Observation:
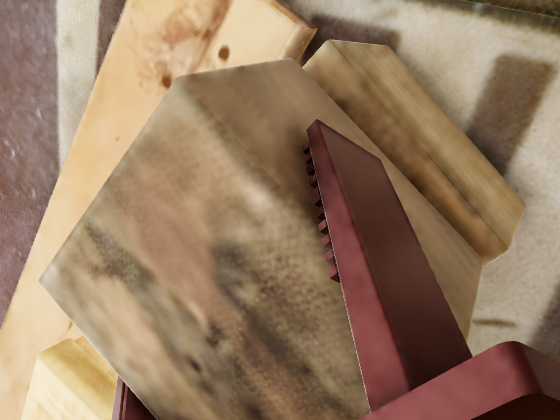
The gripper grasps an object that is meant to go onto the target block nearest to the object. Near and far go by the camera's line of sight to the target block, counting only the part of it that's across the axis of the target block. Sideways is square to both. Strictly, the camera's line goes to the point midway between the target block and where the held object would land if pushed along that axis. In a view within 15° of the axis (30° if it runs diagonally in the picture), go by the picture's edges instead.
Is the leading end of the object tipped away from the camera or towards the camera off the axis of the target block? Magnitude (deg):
Away, 1 deg

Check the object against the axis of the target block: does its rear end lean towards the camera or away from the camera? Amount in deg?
Towards, 1 deg

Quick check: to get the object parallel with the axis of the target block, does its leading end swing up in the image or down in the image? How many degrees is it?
Down, 6 deg

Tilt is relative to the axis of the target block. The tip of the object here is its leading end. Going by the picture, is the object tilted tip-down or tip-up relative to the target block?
tip-up

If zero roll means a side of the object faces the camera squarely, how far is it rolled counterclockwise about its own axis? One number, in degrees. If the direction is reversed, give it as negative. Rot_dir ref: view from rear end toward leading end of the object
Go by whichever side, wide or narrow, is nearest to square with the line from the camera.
-1

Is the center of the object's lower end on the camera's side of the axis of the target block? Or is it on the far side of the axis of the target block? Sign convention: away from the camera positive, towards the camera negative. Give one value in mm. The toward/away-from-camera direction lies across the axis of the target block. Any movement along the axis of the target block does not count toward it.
6.4

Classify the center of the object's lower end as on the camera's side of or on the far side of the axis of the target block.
Far side

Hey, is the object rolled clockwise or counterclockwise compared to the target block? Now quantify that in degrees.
Counterclockwise, 1 deg

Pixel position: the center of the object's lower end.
(301, 234)

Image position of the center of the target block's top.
(320, 220)

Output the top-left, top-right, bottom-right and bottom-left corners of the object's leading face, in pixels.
(292, 55), (486, 260), (308, 379), (161, 215)

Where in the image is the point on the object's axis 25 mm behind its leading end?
(271, 262)

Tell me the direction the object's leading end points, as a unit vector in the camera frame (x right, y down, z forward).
[0.45, -0.34, 0.83]

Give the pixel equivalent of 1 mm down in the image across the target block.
2.9

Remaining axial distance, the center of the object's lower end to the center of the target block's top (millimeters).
5.4 mm

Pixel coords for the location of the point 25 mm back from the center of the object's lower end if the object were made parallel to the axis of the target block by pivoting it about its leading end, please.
(265, 255)

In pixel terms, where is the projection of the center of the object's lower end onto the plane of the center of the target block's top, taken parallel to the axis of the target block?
(308, 230)

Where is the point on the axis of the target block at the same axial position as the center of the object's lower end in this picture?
(314, 224)

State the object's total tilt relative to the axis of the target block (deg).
6 deg
